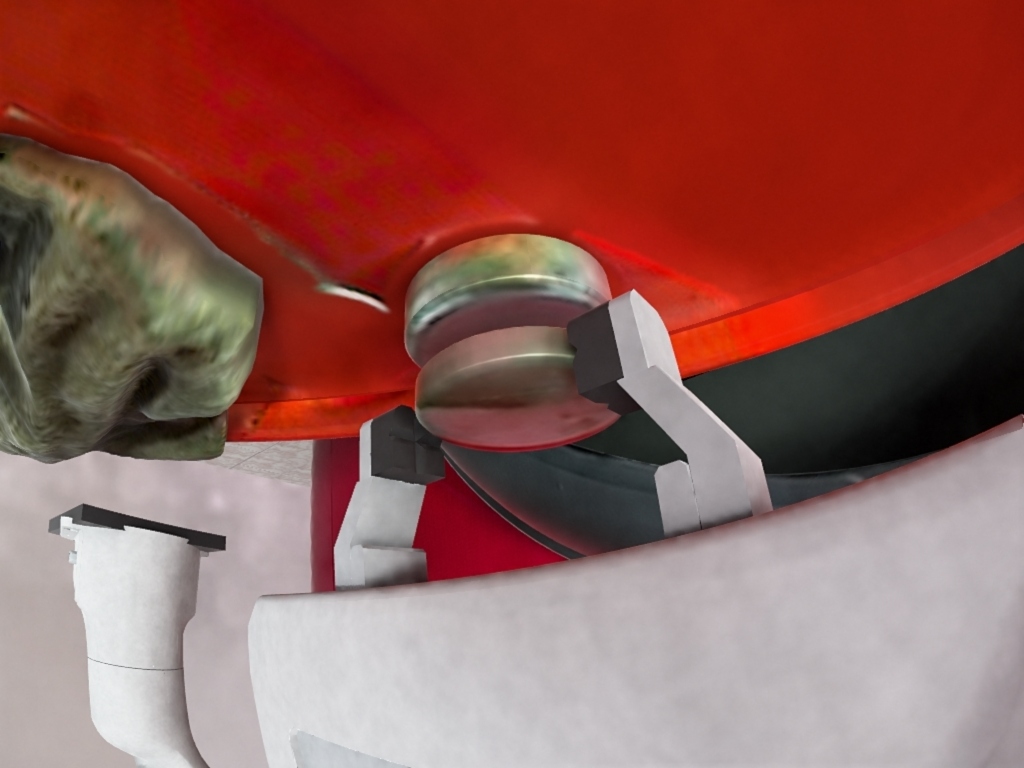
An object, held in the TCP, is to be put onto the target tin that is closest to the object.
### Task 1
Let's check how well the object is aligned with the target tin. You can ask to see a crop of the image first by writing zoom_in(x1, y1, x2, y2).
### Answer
zoom_in(260, 100, 700, 540)
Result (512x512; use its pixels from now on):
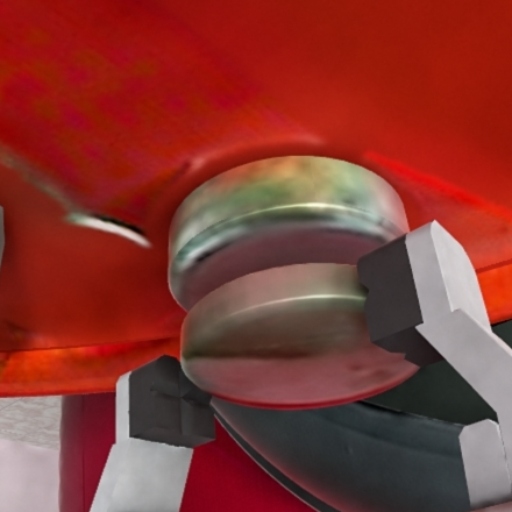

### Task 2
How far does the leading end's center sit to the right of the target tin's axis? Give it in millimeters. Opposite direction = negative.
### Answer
1.4

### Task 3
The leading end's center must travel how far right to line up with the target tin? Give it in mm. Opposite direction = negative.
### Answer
-1.4

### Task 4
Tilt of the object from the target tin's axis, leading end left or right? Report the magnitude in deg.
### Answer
Right, 1°

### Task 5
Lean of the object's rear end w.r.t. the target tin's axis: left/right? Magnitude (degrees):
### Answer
Left, 1°

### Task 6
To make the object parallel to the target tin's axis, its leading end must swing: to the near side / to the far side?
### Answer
Near side

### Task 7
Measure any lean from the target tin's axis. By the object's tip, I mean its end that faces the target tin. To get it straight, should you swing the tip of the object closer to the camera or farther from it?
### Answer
closer
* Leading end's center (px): (305,331)
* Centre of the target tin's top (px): (293,284)
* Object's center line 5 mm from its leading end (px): (307,352)
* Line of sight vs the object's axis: 62°
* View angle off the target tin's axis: 60°
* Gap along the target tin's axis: 12.1 mm
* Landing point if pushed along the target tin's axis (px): (299,283)
